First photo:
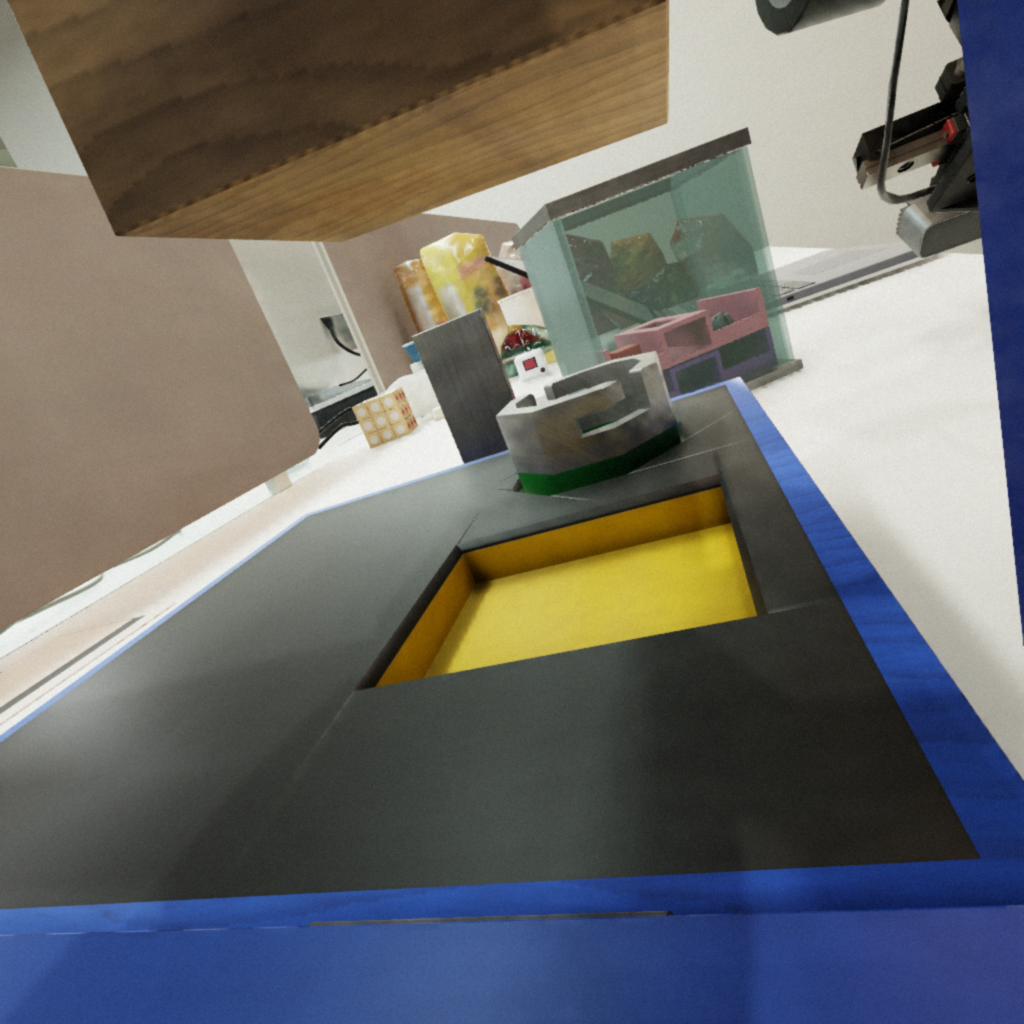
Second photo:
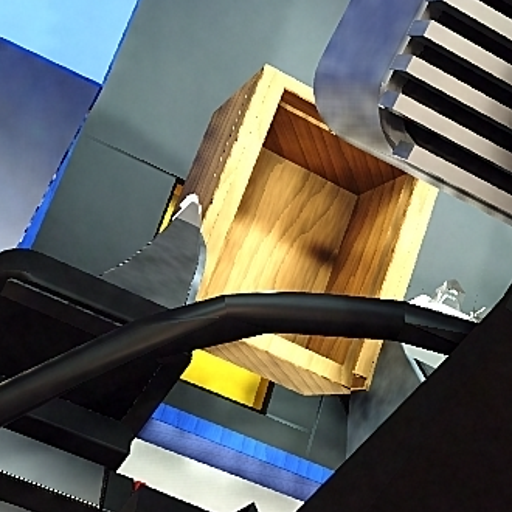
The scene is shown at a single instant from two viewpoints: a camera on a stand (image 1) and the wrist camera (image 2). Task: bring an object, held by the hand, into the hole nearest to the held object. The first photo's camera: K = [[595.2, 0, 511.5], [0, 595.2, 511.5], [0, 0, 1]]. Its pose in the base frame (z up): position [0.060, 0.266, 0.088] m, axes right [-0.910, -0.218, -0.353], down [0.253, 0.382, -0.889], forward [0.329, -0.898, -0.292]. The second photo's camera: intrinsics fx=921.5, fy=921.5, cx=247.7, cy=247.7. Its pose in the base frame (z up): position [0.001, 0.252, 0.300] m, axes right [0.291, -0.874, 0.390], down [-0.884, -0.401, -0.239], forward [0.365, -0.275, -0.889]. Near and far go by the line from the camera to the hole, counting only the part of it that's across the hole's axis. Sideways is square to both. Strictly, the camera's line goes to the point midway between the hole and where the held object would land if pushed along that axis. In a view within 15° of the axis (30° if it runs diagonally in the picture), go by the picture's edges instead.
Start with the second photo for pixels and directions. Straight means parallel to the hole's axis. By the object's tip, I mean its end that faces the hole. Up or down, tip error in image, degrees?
Up 3°
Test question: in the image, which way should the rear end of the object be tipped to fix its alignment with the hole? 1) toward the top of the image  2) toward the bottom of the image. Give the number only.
1
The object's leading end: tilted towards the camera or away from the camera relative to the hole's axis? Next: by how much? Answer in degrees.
4° away
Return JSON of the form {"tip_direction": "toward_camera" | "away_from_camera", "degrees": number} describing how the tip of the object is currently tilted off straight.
{"tip_direction": "away_from_camera", "degrees": 4}
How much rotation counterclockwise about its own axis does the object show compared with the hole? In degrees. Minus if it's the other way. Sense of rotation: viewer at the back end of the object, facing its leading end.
-1
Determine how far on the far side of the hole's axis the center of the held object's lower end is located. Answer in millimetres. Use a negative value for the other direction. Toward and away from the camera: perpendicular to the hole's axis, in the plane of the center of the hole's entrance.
-13
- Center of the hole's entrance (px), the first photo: (562,567)
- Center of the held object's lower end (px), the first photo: (438,170)
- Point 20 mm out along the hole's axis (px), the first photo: (521,460)
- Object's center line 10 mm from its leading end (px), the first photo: (410,74)
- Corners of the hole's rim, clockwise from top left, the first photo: (457,544), (722,473), (764,612), (356,689)
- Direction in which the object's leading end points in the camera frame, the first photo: [0.27, 0.91, 0.33]
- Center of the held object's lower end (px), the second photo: (258,252)
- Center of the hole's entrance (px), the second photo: (220,294)
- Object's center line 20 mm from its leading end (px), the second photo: (292,238)
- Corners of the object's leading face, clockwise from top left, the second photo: (213,112), (373,194), (304,395), (128,318)
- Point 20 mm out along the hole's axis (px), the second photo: (246,280)
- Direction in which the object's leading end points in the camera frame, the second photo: [-0.36, 0.16, 0.92]
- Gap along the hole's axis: 60 mm
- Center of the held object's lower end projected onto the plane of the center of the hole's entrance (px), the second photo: (178,299)
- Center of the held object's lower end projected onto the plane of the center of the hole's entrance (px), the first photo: (594,595)
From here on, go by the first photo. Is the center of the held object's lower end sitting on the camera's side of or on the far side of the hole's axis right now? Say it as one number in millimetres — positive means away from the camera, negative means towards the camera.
-13
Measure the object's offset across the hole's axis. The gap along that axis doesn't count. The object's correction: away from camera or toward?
Away from the camera.
